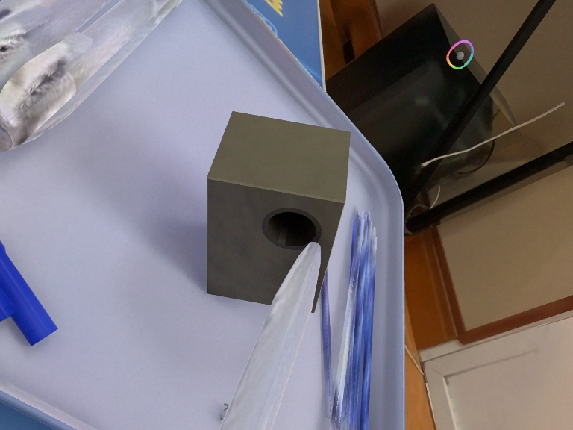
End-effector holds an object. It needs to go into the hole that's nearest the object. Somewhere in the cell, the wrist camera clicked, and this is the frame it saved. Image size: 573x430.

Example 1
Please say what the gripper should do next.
Tilt the object's back end 10.7° to the right and 6.7° toward the viewer, pivoting on its leading end. Shift the object 6.5 mm to the left and 3.9 mm toward the viewer. Then slide it straight in.
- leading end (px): x=314, y=245
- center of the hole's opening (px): x=291, y=229
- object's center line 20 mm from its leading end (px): x=290, y=311
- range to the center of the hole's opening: 12.6 cm
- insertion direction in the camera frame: [0.13, -0.69, 0.71]

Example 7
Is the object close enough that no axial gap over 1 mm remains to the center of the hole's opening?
yes
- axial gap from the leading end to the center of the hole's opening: 0.7 mm
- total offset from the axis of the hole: 7.6 mm
